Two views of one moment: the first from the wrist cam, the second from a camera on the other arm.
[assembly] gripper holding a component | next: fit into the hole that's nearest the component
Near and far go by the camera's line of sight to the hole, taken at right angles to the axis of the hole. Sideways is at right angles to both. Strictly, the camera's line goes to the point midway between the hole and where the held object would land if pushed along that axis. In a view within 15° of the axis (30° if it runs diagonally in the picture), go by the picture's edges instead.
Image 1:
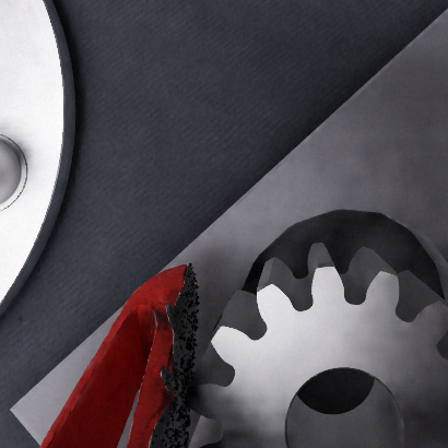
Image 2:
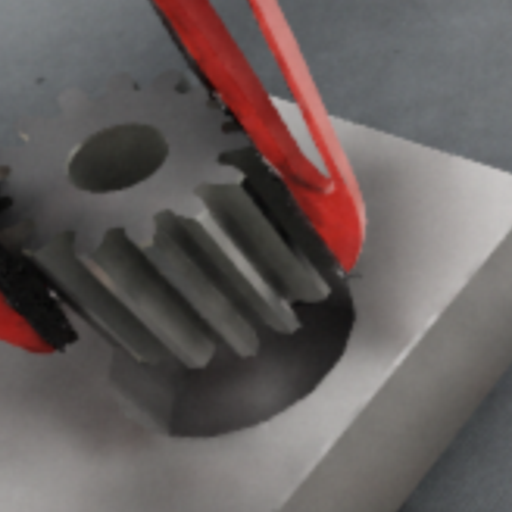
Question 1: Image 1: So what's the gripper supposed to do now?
Tilt the component's tail end 2° right, pivoting on its leading end. Move the component 6.0 mm right and 1.5 mm toward the camera. Then push it straight in.
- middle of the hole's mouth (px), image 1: [352, 329]
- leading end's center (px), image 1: [332, 367]
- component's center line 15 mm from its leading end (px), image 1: [338, 399]
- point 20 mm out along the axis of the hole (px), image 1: [369, 362]
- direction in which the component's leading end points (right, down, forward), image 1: [0.01, 0.13, 0.99]
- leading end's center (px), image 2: [221, 276]
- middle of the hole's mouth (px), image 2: [233, 338]
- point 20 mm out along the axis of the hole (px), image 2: [154, 259]
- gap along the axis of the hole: 10.1 mm
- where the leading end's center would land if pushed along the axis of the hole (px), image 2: [257, 315]
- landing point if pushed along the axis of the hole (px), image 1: [326, 350]
